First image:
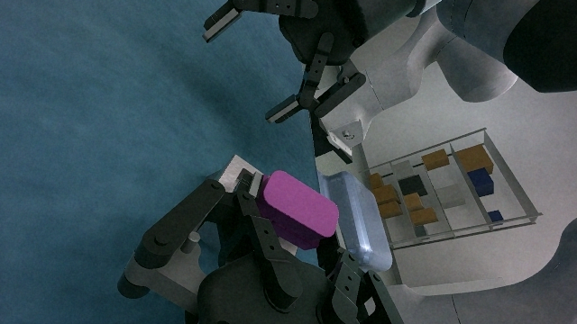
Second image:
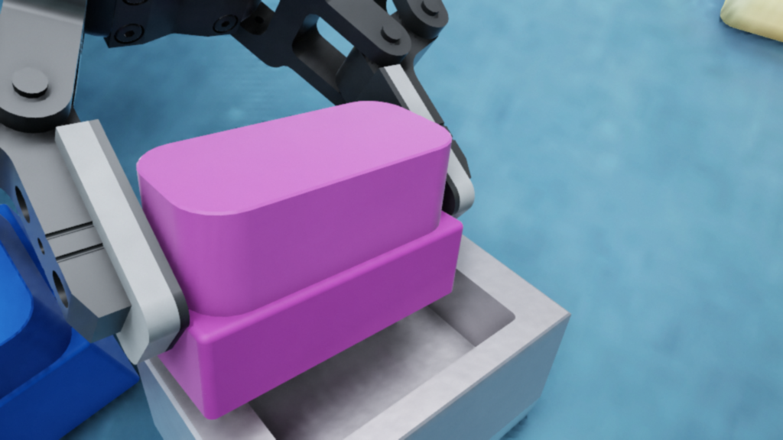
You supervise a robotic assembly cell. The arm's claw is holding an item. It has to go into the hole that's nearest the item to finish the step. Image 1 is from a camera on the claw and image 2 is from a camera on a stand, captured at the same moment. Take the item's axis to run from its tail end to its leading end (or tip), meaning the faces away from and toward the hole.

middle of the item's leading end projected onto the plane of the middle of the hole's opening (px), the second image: (306,338)
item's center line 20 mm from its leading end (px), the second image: (307,230)
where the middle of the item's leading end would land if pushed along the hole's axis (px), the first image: (273,218)
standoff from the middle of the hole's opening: 10.1 mm
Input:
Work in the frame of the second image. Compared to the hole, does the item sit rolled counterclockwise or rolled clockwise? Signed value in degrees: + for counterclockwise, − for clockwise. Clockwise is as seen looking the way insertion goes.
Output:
1
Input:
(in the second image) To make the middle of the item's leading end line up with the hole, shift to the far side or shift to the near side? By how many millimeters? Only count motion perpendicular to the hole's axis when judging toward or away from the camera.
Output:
far side, 0.8 mm
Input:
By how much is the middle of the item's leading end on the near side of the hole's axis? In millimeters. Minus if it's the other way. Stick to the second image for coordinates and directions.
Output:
0.8
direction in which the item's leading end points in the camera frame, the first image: [-0.45, 0.41, 0.80]
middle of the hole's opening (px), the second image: (375,337)
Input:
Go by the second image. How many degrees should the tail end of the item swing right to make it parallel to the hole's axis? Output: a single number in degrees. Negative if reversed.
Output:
-1
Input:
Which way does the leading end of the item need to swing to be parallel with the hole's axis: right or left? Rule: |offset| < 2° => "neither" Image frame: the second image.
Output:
neither
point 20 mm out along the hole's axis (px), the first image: (277,194)
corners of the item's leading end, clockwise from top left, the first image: (255,181), (316,217), (305,251), (238,213)
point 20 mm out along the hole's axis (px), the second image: (381,274)
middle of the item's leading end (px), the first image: (280,215)
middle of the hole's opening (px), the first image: (265,202)
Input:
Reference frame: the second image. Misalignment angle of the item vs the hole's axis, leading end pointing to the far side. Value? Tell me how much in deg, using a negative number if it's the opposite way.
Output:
-7
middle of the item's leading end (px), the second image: (306,308)
